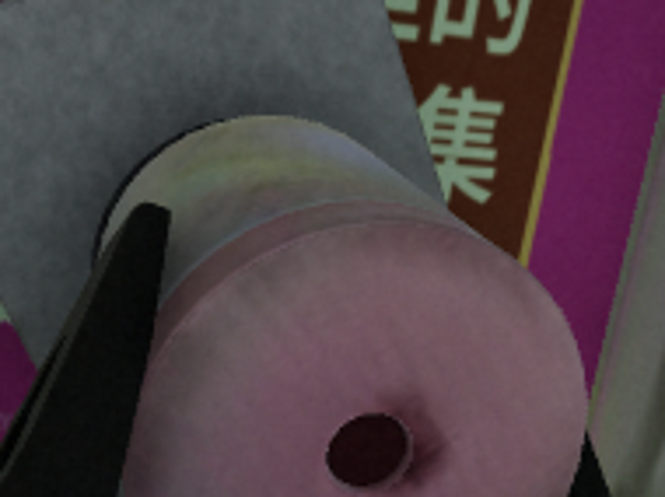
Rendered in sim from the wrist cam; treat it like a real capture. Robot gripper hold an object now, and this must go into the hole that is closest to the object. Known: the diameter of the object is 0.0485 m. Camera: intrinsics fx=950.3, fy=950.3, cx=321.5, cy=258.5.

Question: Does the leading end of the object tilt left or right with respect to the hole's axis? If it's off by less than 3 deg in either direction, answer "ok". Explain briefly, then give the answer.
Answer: Leading end at x=261, y=274
50 mm back along its center line: x=354, y=429
If it were straight, that would be at x=389, y=421
The difference has a component of 34.9 px left
At about 9.22 px/mm, that's 34.9 / 9.22 = 3.8 mm
Its back end leans asin(3.8 / 50) = 4° that way, so its leading end points right
So: Right
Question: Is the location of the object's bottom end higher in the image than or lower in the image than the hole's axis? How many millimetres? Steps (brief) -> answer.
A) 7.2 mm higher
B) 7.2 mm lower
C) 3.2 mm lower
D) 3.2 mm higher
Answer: Leading end at x=261, y=274, hole at x=244, y=267
Gap along the axis ≈ 13.9 mm
Pushed straight in, it lands at x=239, y=249
Its miss has a component of 18.4 px toward the top of the picture
Scale that way ≈ 5.81 px/mm
Offset = 18.4 / 5.81 = 3.2 mm
So: D
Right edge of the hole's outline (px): x=383, y=253
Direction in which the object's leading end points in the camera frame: [-0.25, -0.30, 0.92]
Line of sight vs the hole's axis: 22 deg
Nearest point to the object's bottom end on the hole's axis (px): x=266, y=294
